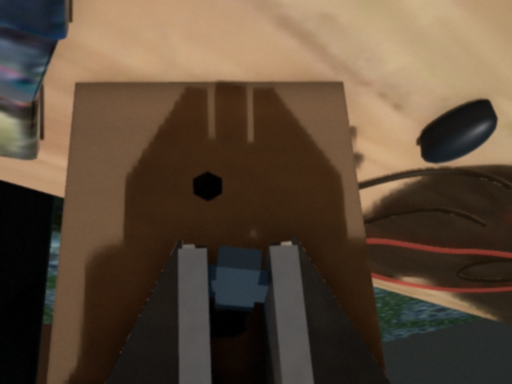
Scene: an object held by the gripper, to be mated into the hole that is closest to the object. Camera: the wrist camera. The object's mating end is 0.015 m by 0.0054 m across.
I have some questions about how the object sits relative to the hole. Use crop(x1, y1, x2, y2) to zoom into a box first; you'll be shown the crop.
crop(100, 144, 340, 384)
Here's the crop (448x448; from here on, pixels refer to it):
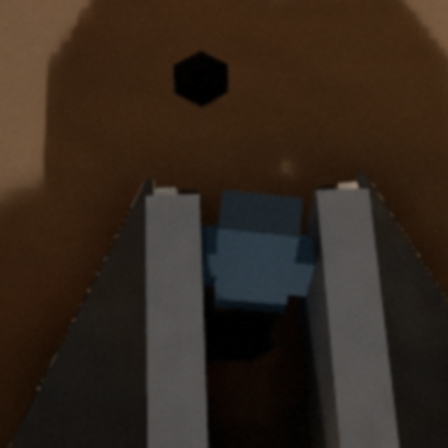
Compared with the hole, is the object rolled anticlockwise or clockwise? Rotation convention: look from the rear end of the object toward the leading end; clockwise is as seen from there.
Clockwise
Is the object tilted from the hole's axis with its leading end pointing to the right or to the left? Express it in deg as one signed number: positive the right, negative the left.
0
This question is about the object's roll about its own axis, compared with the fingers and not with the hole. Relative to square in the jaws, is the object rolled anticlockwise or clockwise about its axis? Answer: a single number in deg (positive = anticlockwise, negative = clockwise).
-9
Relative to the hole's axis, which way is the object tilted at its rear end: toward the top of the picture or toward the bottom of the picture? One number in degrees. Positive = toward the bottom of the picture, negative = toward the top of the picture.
-5
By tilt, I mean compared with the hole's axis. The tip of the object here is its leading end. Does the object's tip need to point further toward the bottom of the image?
No
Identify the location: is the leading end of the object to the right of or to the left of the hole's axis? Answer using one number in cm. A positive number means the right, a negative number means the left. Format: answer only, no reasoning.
0.57
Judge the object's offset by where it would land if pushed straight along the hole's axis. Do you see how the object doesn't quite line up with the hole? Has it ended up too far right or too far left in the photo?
It's ended up too far right.
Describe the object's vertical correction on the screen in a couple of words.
Move it down
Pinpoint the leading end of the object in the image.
(251, 290)
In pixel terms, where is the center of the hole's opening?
(206, 326)
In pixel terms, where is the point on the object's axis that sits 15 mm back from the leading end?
(257, 242)
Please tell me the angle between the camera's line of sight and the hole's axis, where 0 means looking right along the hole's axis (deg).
14°
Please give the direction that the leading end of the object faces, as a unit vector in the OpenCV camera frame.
[-0.07, 0.53, 0.85]
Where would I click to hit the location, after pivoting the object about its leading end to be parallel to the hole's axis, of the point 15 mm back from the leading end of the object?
(256, 254)
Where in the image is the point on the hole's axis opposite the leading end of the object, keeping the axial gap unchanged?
(206, 309)
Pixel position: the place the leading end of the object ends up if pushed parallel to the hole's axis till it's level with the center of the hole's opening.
(249, 308)
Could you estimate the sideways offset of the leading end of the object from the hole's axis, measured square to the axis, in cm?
0.62 cm
